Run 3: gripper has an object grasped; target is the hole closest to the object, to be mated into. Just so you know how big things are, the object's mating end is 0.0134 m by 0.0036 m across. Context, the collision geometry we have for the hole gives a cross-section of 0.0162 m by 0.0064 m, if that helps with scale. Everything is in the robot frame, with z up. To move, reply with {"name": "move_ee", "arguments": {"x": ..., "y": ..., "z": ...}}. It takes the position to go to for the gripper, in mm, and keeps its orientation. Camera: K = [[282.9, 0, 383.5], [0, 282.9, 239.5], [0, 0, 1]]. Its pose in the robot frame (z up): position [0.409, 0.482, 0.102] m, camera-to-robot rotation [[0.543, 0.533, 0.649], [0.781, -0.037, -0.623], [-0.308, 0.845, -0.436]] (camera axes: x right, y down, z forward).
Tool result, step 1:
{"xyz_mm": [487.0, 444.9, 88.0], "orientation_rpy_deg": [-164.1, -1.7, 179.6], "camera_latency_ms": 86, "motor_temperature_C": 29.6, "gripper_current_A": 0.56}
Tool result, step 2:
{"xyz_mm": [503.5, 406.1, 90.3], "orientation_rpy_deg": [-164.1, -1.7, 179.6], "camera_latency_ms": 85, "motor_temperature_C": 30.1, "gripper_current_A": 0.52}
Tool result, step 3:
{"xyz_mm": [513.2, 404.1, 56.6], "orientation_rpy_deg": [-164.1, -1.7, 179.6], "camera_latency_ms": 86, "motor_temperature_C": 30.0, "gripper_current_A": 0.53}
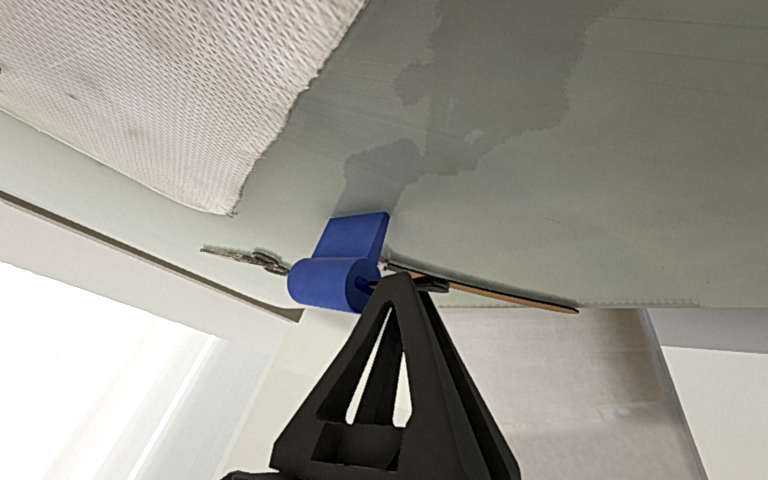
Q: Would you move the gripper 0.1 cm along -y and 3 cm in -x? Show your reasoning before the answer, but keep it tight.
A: Now at [513.2, 404.1, 56.6]
Move by [-30.0, -1.0, 0.0]
x: 513.2 - 30.0 = 483.2
y: 404.1 - 1.0 = 403.1
z: 56.6 + 0.0 = 56.6
Final answer: {"name": "move_ee", "arguments": {"x": 483.2, "y": 403.1, "z": 56.6}}

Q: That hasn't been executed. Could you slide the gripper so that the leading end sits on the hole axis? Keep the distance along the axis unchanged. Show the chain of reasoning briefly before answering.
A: Now at [513.2, 404.1, 56.6]
Move by [-4.4, 0.0, 2.1]
x: 513.2 - 4.4 = 508.8
y: 404.1 + 0.0 = 404.1
z: 56.6 + 2.1 = 58.7
Final answer: {"name": "move_ee", "arguments": {"x": 508.8, "y": 404.1, "z": 58.7}}

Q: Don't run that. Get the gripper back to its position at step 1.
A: {"name": "move_ee", "arguments": {"x": 487.0, "y": 444.9, "z": 88.0}}
